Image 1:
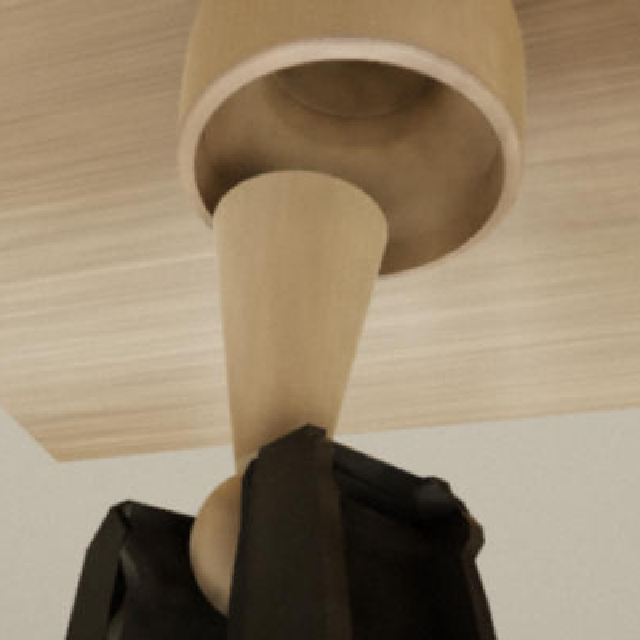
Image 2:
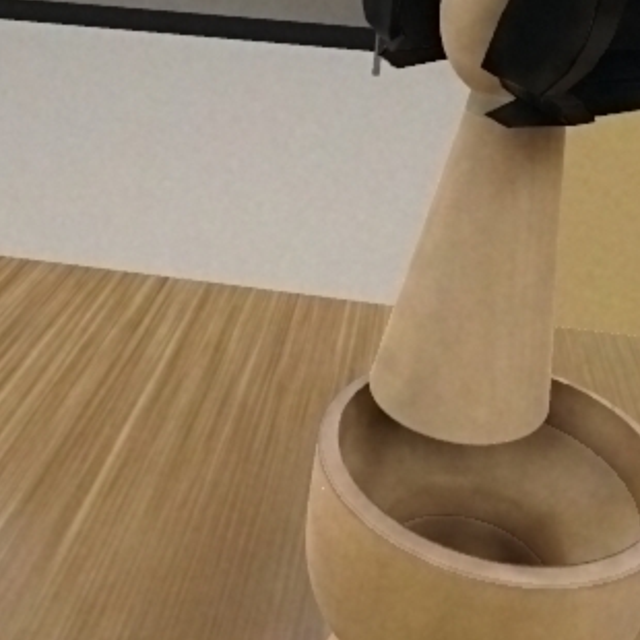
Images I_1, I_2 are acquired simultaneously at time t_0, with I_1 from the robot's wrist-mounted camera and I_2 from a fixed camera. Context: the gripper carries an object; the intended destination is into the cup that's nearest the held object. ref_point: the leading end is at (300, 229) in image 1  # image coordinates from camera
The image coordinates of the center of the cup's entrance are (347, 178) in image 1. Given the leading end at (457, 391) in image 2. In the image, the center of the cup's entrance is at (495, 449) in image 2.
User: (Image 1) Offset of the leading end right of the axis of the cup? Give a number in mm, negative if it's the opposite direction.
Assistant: -6
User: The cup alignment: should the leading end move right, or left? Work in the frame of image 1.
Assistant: Right
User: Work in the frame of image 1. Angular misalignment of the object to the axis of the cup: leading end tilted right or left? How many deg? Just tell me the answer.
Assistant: 0.3° right
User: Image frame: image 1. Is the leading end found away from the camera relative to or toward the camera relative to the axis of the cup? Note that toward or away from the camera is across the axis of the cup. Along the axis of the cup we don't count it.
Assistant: Away
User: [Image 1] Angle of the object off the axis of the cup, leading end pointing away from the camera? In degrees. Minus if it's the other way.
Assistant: -0.5
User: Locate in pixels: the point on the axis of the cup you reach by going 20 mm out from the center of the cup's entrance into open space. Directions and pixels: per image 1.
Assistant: (341, 296)
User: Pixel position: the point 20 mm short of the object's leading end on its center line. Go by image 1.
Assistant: (289, 346)
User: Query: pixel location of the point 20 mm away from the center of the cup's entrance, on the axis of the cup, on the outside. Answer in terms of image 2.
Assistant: (529, 320)
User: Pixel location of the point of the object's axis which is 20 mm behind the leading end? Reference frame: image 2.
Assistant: (483, 262)
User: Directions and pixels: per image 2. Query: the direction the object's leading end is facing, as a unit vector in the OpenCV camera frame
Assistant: [-0.04, 0.82, 0.57]
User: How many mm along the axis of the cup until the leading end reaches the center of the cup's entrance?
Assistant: 3 mm
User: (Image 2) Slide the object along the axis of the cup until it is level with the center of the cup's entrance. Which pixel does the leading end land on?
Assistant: (453, 407)
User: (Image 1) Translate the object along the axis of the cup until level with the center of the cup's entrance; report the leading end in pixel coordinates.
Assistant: (301, 214)
